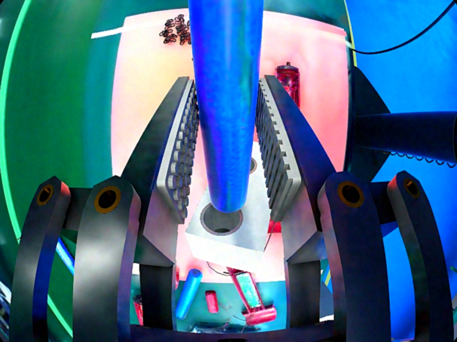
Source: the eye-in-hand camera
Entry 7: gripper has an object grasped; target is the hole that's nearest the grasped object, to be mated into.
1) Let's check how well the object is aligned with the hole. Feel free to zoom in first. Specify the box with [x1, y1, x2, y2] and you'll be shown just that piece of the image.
[110, 40, 340, 270]
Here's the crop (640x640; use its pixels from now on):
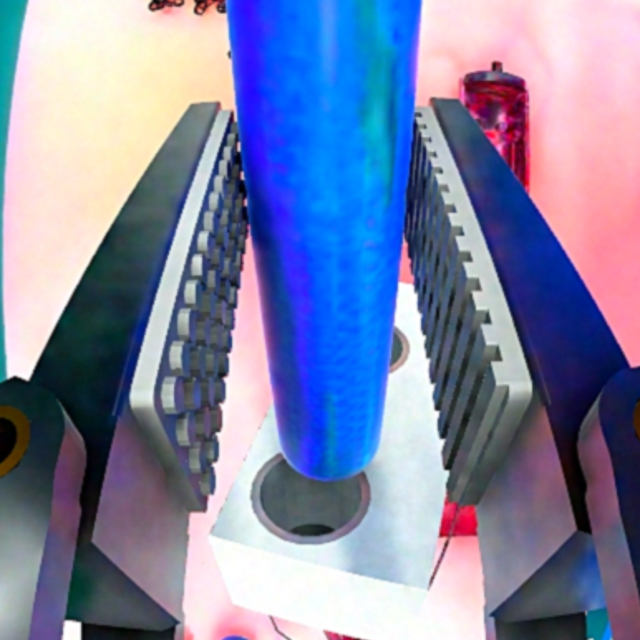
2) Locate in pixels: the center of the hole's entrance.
[310, 492]
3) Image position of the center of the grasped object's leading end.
[329, 441]
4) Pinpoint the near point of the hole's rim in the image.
[310, 536]
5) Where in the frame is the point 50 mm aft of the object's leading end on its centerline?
[327, 287]
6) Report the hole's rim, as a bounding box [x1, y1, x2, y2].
[259, 452, 361, 536]
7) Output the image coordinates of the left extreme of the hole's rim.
[259, 492]
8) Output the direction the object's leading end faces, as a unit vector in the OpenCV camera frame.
[0.01, 0.66, 0.75]
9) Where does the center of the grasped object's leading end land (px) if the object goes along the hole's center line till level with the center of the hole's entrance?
[329, 473]
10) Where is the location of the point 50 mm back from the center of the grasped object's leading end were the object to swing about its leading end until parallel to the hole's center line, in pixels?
[332, 271]
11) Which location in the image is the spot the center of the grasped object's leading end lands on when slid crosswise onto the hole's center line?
[309, 461]
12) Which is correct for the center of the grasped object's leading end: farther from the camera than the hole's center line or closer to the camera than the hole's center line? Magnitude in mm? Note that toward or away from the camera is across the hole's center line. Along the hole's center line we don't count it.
farther, 5.9 mm
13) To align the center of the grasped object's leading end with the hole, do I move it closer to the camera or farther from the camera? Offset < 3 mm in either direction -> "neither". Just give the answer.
closer
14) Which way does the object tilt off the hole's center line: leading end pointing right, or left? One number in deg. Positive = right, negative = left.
+1
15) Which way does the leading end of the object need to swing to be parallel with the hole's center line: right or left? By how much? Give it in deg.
left, 1 deg
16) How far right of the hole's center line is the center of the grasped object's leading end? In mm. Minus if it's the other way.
+5.0
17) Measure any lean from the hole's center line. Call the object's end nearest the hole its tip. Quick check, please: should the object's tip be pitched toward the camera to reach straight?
Yes
